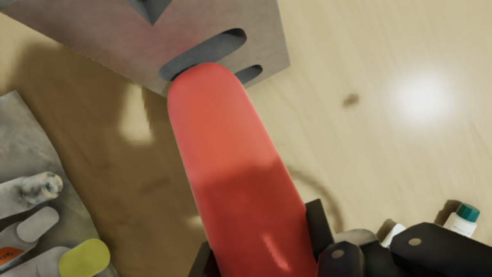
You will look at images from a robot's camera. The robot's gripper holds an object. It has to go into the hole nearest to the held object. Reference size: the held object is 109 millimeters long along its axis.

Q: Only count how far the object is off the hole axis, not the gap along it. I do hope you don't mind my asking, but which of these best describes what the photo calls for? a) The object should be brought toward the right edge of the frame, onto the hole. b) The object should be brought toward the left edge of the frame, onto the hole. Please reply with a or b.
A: a
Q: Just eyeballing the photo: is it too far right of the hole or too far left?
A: It's too far left.
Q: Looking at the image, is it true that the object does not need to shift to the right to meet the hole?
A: No
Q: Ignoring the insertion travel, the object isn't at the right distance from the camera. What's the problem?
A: It's too far from the camera.
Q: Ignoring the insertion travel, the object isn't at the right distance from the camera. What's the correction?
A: Bring it closer to the camera.
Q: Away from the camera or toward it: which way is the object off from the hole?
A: away
